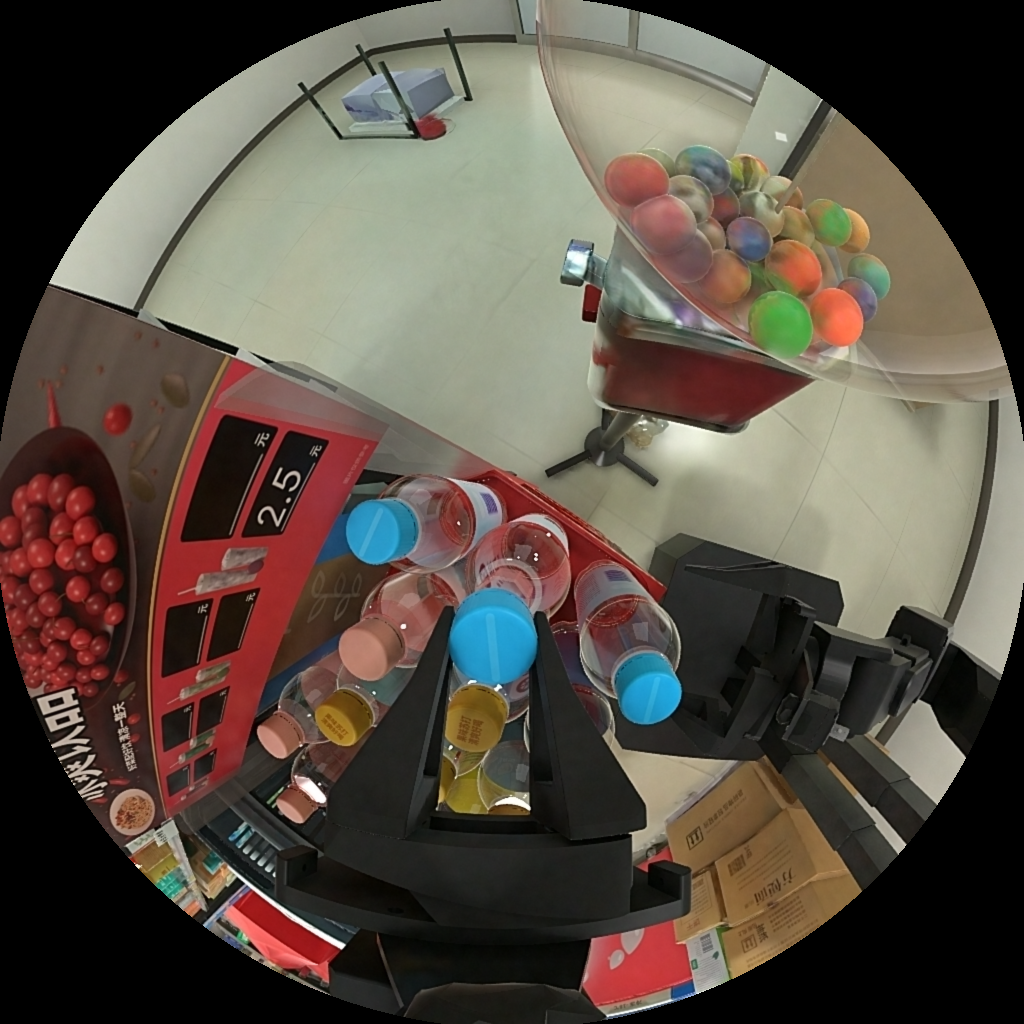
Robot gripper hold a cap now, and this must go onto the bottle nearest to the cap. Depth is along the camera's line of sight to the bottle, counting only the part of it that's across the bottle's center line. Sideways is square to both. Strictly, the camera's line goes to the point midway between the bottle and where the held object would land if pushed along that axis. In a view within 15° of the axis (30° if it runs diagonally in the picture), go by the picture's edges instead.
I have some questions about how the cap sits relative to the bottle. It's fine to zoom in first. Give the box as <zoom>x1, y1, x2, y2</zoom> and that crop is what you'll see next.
<zoom>410, 570, 550, 710</zoom>
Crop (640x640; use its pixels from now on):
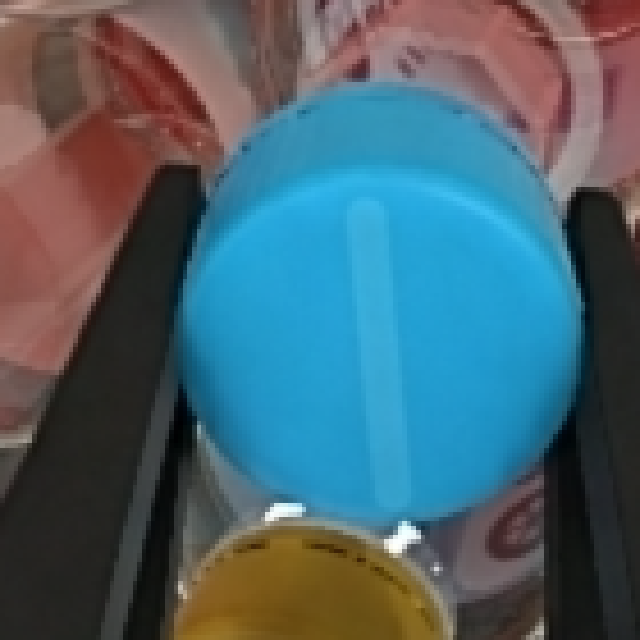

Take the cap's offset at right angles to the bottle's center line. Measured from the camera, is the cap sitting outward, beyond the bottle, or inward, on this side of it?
Outward

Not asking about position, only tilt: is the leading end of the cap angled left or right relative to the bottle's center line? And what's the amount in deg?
left, 9.9°
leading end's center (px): [381, 255]
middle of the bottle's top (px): [417, 152]
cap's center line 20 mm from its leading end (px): [380, 358]
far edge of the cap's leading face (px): [299, 397]
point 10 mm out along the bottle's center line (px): [396, 186]
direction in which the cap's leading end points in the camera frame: [-0.05, -0.05, 1.00]
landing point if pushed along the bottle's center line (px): [416, 193]
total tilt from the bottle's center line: 10.8°
